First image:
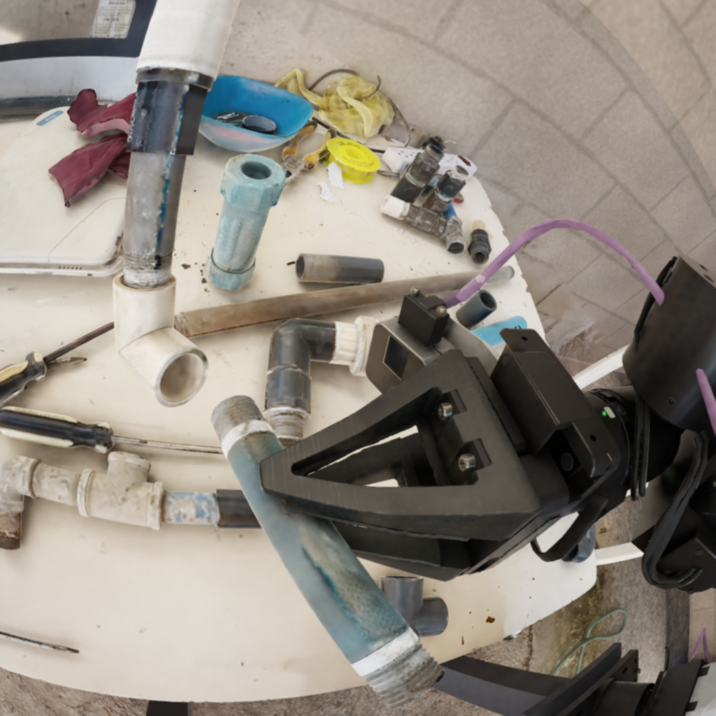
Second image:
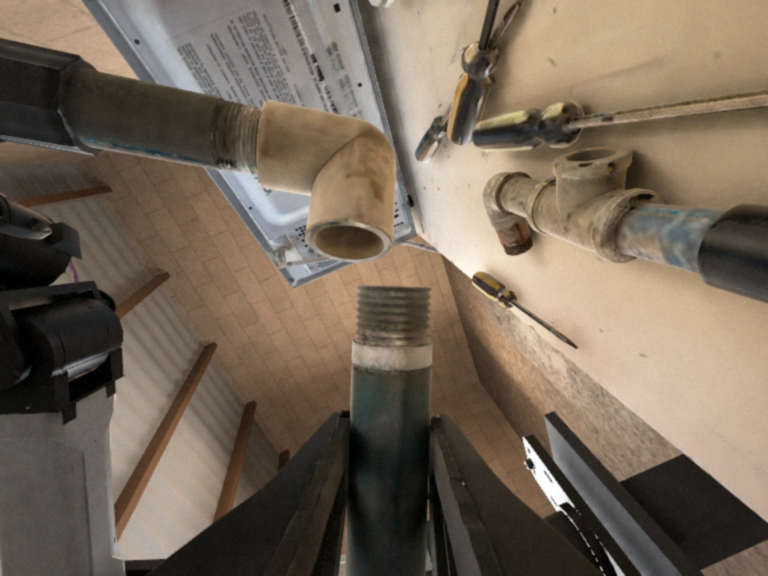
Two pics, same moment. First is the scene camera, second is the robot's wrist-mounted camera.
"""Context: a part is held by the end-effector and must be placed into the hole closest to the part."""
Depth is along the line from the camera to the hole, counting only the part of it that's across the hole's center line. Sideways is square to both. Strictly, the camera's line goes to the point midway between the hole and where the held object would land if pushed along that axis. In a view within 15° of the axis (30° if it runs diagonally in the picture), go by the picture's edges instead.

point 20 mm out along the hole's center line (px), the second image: (343, 304)
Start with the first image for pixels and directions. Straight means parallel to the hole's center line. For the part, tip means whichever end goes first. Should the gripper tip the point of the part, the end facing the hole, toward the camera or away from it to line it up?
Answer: Toward the camera
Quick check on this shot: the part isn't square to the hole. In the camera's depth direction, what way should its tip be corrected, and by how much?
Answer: Toward the camera, 9°
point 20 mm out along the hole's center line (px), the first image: (213, 405)
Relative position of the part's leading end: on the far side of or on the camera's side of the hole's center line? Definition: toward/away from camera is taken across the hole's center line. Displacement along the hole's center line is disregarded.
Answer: far side
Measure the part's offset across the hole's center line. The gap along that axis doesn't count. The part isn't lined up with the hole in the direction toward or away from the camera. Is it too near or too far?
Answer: Too far
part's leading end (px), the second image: (393, 286)
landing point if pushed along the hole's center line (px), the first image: (206, 390)
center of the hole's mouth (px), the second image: (349, 244)
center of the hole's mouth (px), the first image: (182, 378)
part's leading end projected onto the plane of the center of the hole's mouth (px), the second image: (396, 228)
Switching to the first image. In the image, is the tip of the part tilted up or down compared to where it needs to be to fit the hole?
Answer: up
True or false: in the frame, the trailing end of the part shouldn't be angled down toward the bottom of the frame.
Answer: True
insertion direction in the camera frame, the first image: [-0.82, -0.46, 0.35]
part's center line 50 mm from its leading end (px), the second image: (388, 474)
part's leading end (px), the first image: (233, 412)
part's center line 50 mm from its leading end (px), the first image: (290, 515)
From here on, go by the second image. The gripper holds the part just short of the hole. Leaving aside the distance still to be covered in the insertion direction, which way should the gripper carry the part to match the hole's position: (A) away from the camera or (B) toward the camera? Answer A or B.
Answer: A
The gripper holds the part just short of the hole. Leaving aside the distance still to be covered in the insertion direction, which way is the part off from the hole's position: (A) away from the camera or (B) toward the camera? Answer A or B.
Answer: B
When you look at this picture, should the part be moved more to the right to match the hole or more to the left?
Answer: left
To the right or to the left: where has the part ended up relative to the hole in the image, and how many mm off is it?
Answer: To the right, 13.6 mm
